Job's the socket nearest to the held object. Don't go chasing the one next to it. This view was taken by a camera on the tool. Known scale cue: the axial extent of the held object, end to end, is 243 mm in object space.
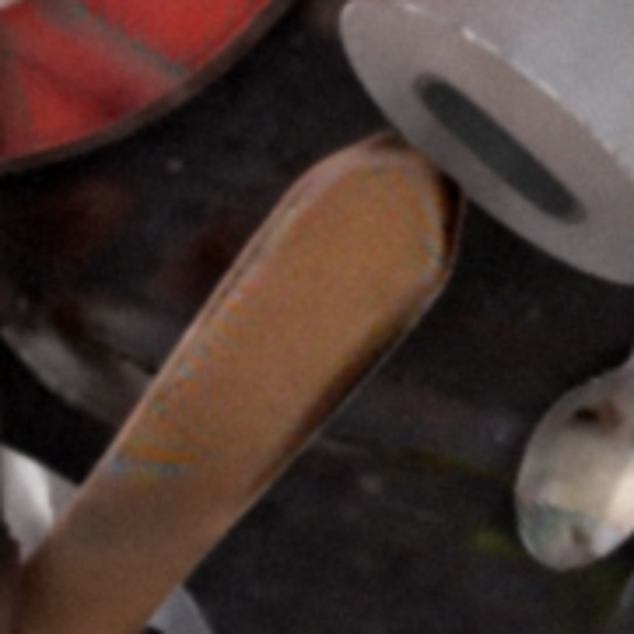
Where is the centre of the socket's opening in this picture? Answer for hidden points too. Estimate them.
[498, 150]

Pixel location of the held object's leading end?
[424, 163]

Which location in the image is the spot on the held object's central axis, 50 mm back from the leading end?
[223, 422]

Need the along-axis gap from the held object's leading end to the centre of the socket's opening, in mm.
5.6 mm

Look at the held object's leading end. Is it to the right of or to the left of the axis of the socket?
left

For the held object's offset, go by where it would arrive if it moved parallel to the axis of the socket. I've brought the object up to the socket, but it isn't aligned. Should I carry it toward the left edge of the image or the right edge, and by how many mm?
The right edge, 7.3 mm

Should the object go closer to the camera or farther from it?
Closer

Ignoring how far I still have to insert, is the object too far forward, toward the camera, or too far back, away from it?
It's too far back.

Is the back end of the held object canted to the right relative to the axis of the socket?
yes

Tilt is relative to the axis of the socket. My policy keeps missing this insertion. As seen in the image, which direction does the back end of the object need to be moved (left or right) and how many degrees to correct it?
Left, 3 degrees
